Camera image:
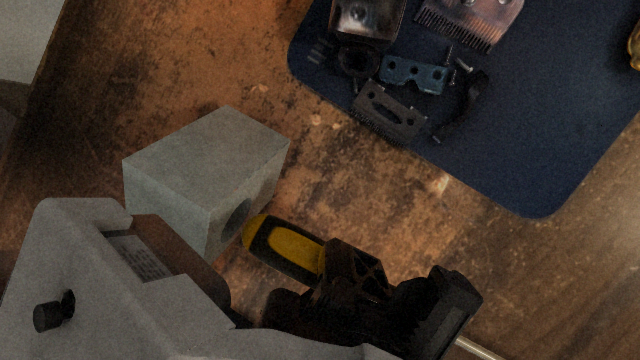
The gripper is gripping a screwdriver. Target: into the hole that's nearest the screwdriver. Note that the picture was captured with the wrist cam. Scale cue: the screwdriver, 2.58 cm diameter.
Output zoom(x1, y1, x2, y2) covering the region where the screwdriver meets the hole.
zoom(180, 150, 350, 320)
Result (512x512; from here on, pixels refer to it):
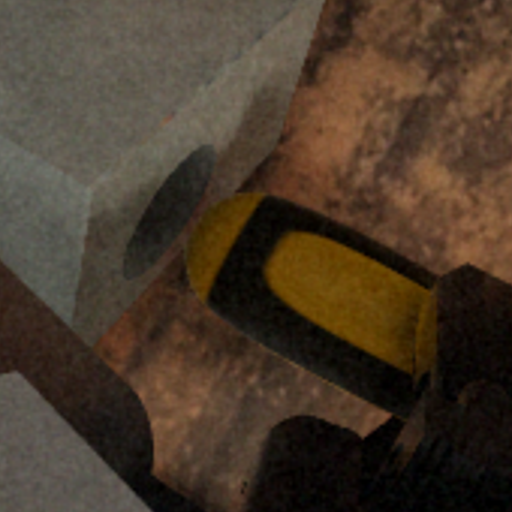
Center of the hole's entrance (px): (171, 211)
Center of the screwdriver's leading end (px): (194, 225)
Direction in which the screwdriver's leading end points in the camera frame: [-0.88, -0.47, 0.03]
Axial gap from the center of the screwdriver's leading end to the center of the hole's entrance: 2.3 mm
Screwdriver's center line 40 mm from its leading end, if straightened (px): (386, 339)
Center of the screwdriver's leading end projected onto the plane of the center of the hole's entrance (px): (183, 219)
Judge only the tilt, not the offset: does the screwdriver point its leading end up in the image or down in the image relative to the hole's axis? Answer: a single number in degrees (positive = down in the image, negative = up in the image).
2.3
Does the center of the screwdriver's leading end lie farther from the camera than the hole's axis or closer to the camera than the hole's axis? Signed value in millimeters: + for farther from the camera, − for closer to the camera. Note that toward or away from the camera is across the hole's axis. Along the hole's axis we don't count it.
9.8
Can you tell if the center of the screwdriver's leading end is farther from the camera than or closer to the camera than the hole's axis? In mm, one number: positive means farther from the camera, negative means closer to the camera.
9.8
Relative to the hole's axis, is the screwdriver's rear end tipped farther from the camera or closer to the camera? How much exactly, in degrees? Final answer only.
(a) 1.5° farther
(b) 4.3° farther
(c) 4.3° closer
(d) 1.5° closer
b
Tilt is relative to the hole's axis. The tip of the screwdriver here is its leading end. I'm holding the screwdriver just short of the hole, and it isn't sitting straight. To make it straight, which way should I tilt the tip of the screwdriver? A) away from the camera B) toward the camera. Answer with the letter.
A
